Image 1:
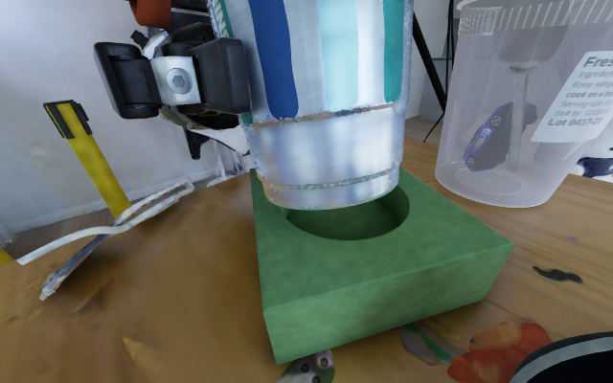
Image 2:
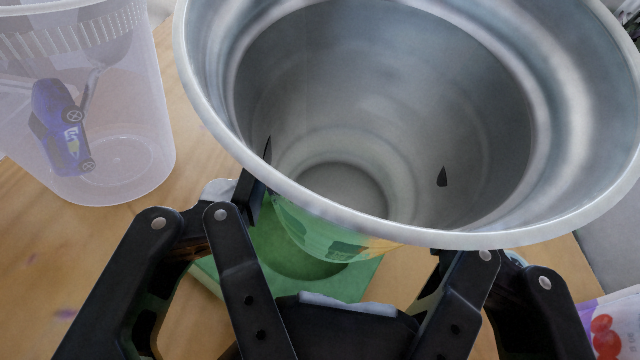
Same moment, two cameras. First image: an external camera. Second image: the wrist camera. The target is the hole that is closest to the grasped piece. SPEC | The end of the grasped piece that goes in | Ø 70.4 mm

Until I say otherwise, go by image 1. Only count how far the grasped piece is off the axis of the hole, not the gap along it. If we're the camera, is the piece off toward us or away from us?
toward us
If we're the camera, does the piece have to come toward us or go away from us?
away from us
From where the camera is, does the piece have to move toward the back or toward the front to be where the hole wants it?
back
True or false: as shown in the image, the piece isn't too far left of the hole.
False
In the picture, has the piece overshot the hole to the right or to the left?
It has overshot to the left.
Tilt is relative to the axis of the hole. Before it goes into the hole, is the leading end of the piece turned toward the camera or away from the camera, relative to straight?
toward
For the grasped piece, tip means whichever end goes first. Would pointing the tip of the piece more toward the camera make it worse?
Yes
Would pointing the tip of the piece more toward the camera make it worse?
Yes
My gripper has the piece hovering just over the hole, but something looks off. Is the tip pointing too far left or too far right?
Too far right.
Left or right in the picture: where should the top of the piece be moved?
Right
